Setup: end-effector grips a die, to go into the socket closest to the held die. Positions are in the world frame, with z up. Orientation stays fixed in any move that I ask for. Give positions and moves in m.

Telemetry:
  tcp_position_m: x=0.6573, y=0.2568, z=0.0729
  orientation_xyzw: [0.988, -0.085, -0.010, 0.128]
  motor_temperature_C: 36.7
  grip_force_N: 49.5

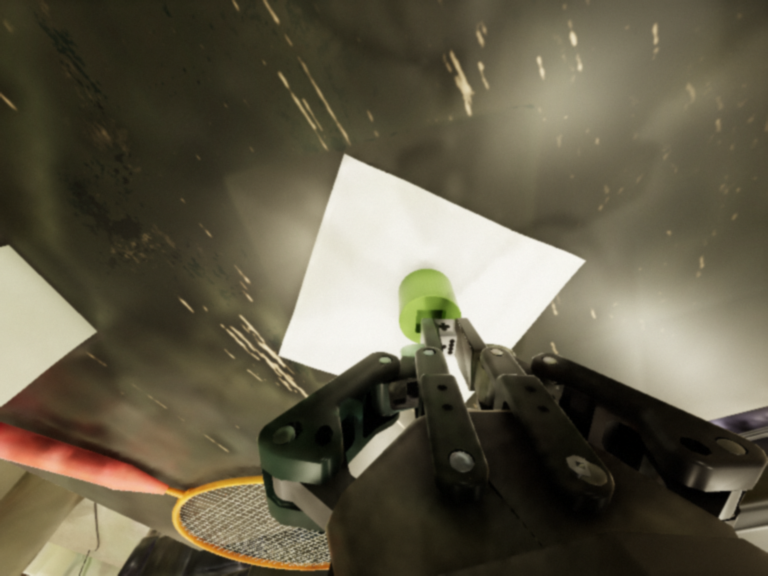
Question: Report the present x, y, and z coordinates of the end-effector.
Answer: x=0.6573, y=0.2568, z=0.0729

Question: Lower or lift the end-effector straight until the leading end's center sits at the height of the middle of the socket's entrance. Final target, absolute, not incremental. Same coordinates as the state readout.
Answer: x=0.6573, y=0.2568, z=0.0703
